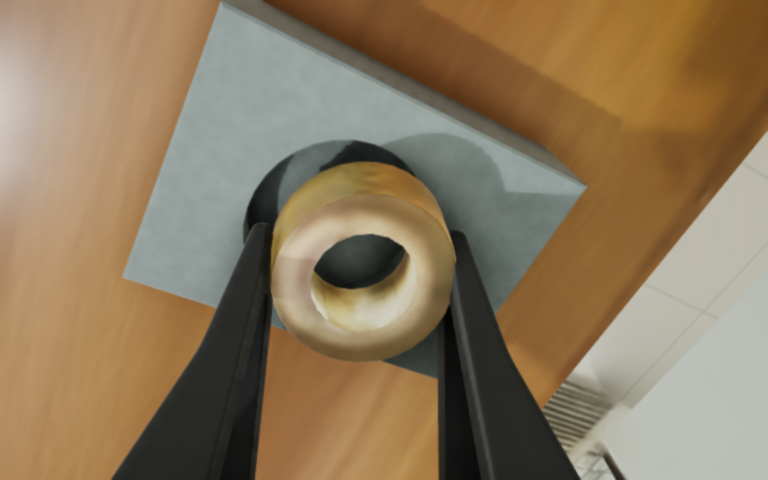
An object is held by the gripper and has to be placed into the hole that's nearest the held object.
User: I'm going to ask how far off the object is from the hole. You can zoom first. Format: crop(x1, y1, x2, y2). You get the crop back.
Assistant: crop(100, 30, 540, 470)
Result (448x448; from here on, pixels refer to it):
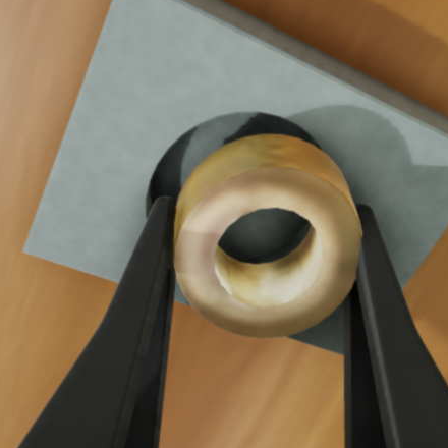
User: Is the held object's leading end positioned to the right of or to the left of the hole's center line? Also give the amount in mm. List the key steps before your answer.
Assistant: Leading end at (261, 220), hole at (239, 204)
Gap along the axis ≈ 3.4 mm
Pushed straight in, it lands at (260, 213)
Its miss has a component of 19.4 px to the right
Scale that way ≈ 3.99 px/mm
Offset = 19.4 / 3.99 = 4.9 mm
Answer: 4.9 mm right
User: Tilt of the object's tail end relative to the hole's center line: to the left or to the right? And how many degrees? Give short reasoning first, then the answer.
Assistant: Leading end at (261, 220)
10 mm back along its center line: (261, 241)
If it were straight, that would be at (264, 241)
The difference has a component of 3.2 px to the left
At about 4.31 px/mm, that's 3.2 / 4.31 = 0.7 mm
Its tail end leans asin(0.7 / 10) = 4° that way, so its leading end points to the right
Answer: 4° left
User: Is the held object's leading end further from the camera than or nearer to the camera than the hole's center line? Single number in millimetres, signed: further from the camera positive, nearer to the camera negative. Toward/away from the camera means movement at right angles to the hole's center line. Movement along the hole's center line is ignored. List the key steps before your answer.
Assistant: Leading end at (261, 220), hole at (239, 204)
Gap along the axis ≈ 3.4 mm
Pushed straight in, it lands at (260, 213)
Its miss has a component of 11.4 px further from the camera
Scale that way ≈ 3.49 px/mm
Offset = 11.4 / 3.49 = 3.3 mm
Answer: 3.3
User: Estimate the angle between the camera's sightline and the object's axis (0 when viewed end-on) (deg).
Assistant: 30
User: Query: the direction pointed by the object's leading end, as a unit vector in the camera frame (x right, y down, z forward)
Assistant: [-0.04, -0.49, 0.87]
